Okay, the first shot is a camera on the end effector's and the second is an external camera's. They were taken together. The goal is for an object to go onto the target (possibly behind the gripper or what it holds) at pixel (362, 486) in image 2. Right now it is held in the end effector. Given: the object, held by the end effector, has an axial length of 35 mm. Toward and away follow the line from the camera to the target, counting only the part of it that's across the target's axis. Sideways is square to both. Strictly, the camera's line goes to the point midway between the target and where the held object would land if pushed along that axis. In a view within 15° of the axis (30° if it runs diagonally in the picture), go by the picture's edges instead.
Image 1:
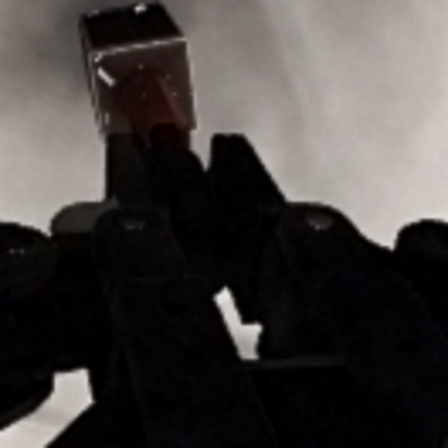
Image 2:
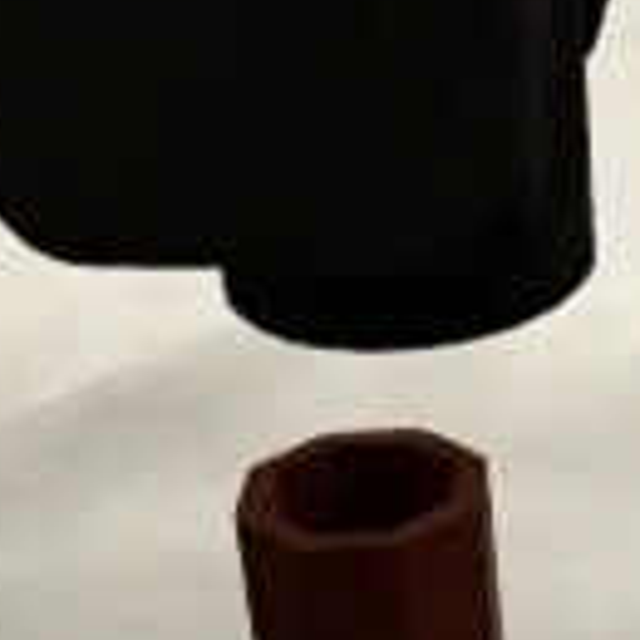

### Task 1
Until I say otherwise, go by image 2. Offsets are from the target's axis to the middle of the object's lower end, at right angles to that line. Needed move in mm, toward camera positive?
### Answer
-2.2 mm

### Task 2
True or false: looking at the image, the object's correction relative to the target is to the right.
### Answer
False

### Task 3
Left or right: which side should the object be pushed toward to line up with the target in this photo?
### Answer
left
